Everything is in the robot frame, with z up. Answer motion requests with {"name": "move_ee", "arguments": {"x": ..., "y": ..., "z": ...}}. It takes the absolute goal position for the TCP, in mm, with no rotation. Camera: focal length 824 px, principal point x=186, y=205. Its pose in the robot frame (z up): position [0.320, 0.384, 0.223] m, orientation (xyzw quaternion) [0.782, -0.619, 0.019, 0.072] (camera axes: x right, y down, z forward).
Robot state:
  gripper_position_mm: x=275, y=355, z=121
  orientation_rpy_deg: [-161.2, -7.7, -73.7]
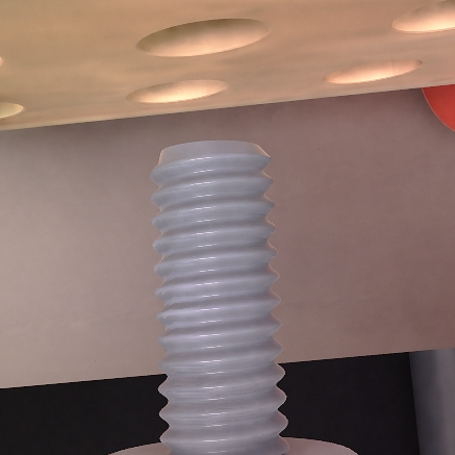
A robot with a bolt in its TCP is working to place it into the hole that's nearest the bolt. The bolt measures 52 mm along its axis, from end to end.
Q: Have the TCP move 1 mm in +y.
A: {"name": "move_ee", "arguments": {"x": 275, "y": 356, "z": 121}}
